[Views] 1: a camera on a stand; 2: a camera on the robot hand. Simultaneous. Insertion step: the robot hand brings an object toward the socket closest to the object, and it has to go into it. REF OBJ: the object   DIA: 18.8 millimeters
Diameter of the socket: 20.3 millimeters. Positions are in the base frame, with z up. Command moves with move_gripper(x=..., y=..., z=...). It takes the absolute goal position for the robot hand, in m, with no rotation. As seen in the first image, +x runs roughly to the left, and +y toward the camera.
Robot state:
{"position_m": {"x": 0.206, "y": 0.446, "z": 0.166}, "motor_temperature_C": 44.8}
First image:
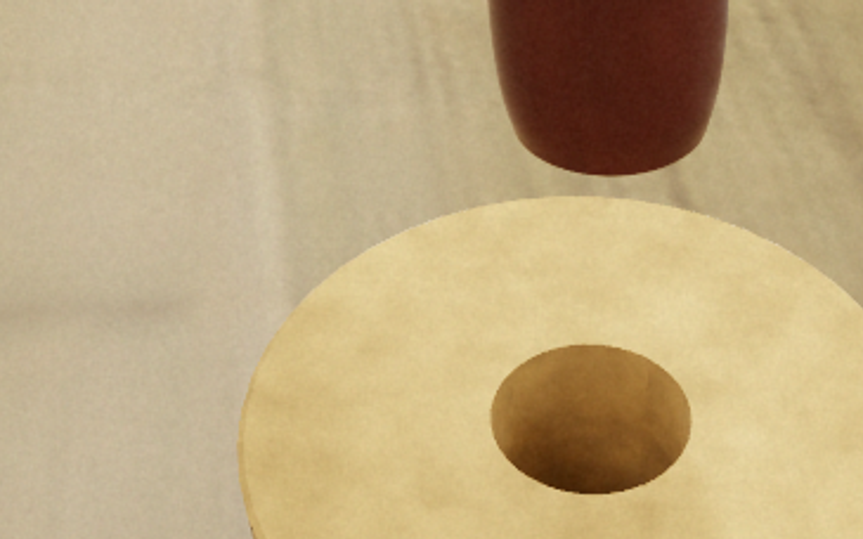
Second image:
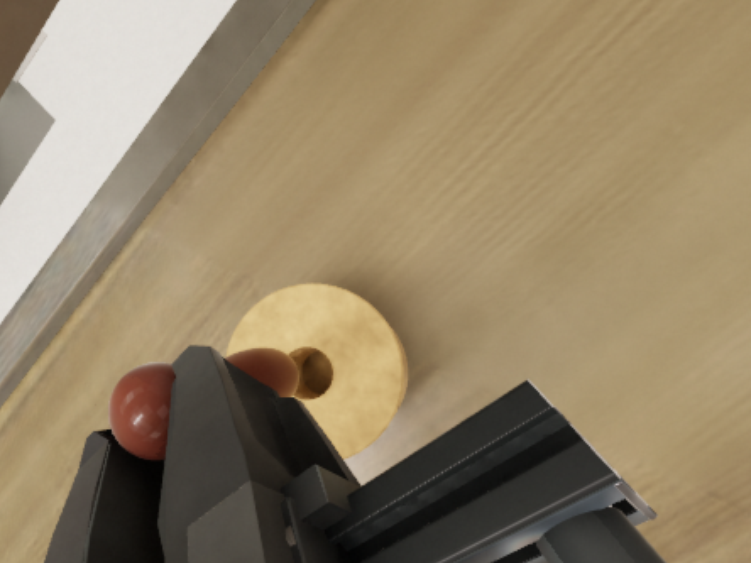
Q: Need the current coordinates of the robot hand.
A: {"x": 0.206, "y": 0.446, "z": 0.166}
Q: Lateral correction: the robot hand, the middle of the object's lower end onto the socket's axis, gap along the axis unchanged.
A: move_gripper(x=0.206, y=0.448, z=0.166)
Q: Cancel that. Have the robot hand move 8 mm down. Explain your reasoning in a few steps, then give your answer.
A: Now at {"x": 0.206, "y": 0.446, "z": 0.166}
Move by {"x": 0.000, "y": 0.000, "z": -0.008}
x: 0.206 + 0.000 = 0.206
y: 0.446 + 0.000 = 0.446
z: 0.166 - 0.008 = 0.158
=> move_gripper(x=0.206, y=0.446, z=0.158)
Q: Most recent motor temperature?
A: 44.8 C
